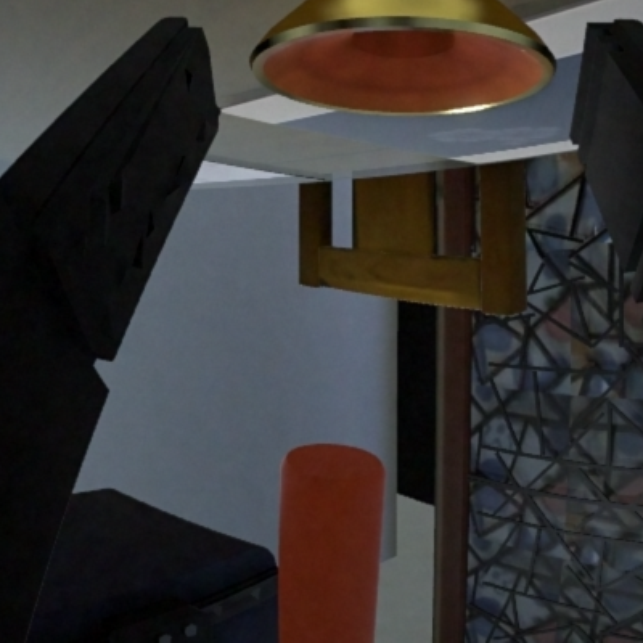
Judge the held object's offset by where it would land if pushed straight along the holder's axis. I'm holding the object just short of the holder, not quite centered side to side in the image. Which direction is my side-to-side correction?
Rightward.
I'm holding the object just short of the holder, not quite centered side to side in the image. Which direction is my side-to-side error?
Leftward.
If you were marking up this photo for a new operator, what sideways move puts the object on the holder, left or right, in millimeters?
Right, 7 mm
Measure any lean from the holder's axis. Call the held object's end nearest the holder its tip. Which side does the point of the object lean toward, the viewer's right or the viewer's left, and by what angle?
The viewer's right, 3°
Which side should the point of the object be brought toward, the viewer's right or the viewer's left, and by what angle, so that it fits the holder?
The viewer's left, 3°
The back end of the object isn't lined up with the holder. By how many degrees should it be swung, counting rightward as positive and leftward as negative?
+3°
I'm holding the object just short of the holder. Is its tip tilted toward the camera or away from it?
Toward the camera.
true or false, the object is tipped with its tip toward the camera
true
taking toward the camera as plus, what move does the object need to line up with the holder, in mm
+1 mm
